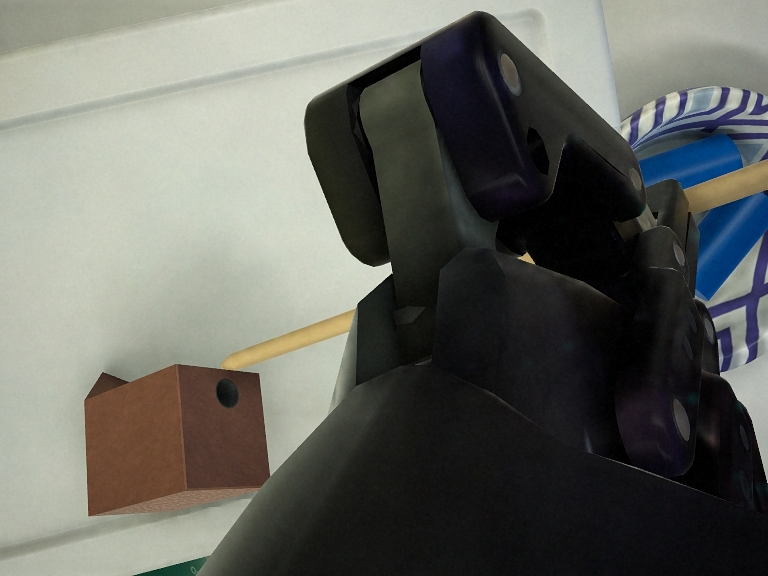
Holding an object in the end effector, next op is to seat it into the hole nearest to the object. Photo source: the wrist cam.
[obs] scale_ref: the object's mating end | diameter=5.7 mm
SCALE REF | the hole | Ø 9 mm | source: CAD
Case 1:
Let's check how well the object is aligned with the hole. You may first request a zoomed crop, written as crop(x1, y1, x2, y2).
crop(140, 280, 290, 430)
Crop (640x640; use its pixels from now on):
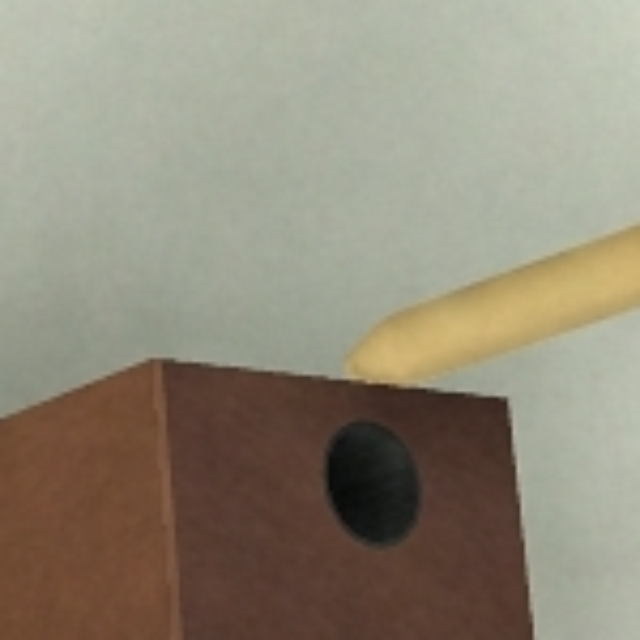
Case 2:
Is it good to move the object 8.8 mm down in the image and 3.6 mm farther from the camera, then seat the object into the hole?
Not yet. Swing the object's tail end 3 deg closer to the camera, pivoting on its leading end. Then make that move, and guide it straight in.
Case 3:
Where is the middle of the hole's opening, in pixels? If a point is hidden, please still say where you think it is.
(372, 484)
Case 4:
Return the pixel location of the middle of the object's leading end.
(353, 366)
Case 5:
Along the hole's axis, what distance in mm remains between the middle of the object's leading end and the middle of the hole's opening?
5.8 mm
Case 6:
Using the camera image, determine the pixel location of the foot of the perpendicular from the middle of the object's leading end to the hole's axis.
(425, 465)
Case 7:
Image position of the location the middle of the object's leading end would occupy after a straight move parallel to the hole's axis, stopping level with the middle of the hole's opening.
(301, 386)
